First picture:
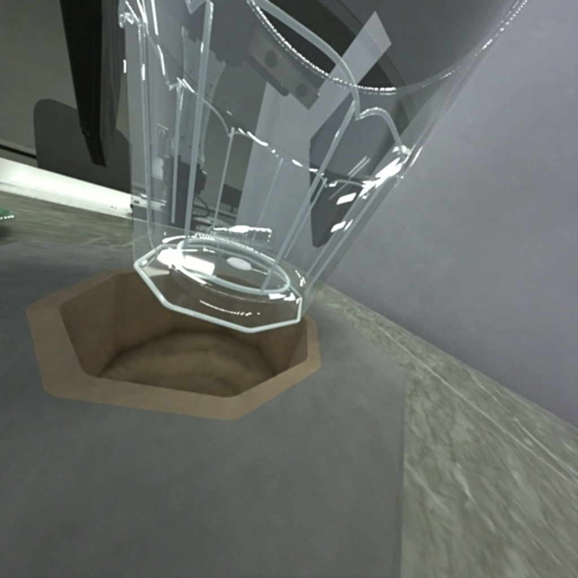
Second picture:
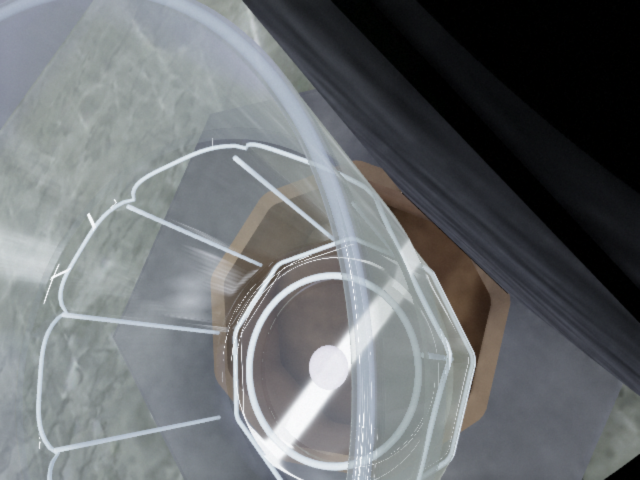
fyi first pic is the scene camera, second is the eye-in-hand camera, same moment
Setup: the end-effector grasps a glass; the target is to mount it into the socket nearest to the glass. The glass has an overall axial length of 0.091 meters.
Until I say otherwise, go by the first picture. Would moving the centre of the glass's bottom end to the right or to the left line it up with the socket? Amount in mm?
Left, 4.0 mm

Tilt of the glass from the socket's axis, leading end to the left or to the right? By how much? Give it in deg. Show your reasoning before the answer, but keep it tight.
Leading end at (233, 280)
50 mm back along its center line: (279, 145)
If it were straight, that would be at (266, 143)
The difference has a component of 12.7 px to the right
At about 3.26 px/mm, that's 12.7 / 3.26 = 3.9 mm
Its rear end leans asin(3.9 / 50) = 4° that way, so its leading end points to the left
Answer: Left, 4°

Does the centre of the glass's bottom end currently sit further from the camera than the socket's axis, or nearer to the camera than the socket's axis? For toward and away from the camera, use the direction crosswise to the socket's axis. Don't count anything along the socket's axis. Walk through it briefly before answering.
The first picture: leading end at (233, 280), socket at (216, 306)
The second picture: leading end at (341, 367), socket at (344, 313)
Let g be the gap along the axis, d the offset away from the first picture's camera, and s the offset to the right in the first picture
s ≈ 4.0 mm
In the first picture it looks 11.5 mm out along the axis: 0.88 g + 0.48 d - 0.02 s = 11.5
In the second picture it looks 12.8 mm across the axis (down is positive): 0.88 d + 0.47 s = 12.8
Solving: g = 6.4 mm, d = 12.4 mm
Answer: Further

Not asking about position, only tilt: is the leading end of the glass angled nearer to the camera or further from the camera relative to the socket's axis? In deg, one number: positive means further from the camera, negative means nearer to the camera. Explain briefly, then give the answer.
Leading end at (233, 280)
50 mm back along its center line: (279, 145)
If it were straight, that would be at (266, 143)
The difference has a component of 5.1 px nearer to the camera
At about 1.1 px/mm, that's 5.1 / 1.1 = 4.6 mm
Its rear end leans asin(4.6 / 50) = 5° that way, so its leading end points further from the camera
Answer: 5

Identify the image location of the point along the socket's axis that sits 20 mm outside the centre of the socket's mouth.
(228, 252)

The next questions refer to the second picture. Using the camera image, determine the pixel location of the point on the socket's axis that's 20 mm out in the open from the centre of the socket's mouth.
(318, 311)

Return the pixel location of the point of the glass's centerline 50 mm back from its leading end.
(219, 369)

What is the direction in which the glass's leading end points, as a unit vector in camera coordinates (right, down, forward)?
[0.43, 0.20, 0.88]

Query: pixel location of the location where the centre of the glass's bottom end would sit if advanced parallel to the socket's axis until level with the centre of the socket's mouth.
(349, 365)

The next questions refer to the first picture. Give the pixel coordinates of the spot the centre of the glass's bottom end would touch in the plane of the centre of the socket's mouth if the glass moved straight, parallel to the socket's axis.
(230, 294)

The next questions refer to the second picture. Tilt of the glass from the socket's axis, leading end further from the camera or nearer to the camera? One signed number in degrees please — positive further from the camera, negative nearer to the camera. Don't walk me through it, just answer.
-6

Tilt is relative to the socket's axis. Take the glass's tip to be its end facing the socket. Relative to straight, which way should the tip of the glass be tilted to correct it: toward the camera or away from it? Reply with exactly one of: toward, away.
away
